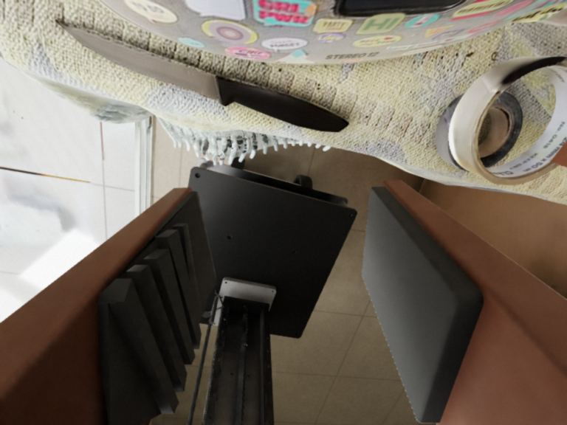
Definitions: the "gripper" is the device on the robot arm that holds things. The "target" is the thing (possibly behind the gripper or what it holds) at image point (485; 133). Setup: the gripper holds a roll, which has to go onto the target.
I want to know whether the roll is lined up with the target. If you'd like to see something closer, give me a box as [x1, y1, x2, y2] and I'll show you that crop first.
[327, 0, 567, 240]
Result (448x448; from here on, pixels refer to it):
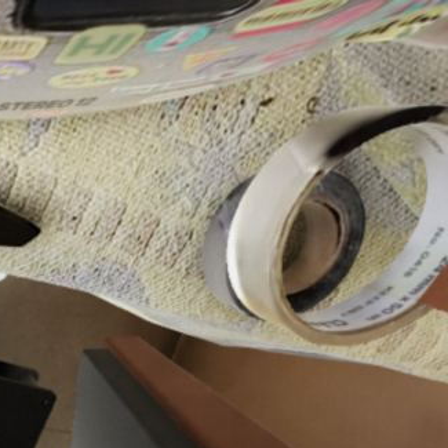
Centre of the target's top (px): [295, 249]
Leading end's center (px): [331, 224]
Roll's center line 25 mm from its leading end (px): [380, 234]
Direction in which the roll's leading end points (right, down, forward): [-0.08, -0.47, 0.88]
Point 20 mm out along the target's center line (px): [329, 256]
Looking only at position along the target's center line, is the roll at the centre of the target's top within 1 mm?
No
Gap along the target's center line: 12 mm
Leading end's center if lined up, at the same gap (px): [315, 253]
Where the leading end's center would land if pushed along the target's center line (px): [310, 221]
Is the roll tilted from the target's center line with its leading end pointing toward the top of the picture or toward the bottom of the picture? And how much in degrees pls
Up, 3 degrees
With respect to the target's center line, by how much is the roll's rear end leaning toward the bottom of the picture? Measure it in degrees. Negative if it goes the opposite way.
3
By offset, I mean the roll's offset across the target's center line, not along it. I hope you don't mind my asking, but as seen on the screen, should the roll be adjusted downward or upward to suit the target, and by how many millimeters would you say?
Downward, 13 mm
